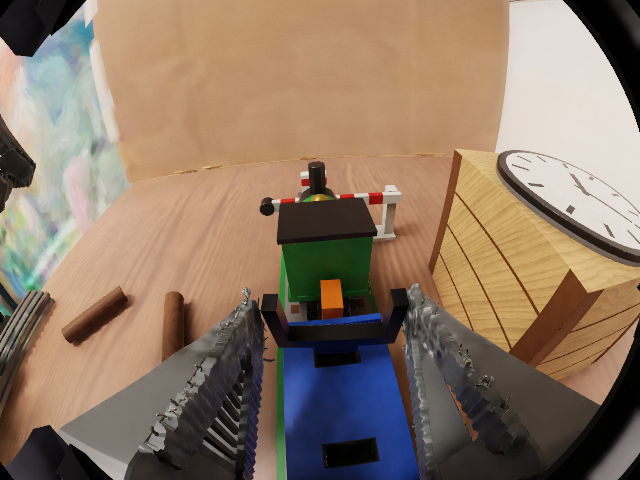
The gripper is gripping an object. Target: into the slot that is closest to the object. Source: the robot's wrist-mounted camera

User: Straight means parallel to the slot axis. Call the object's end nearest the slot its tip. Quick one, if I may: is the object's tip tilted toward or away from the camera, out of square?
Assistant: Away

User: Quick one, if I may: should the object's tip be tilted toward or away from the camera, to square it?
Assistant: Toward

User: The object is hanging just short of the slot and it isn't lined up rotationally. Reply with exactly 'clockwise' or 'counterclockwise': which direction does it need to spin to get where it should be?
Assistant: counterclockwise

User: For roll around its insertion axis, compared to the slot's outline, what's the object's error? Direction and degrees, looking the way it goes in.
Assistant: Clockwise 5.3°
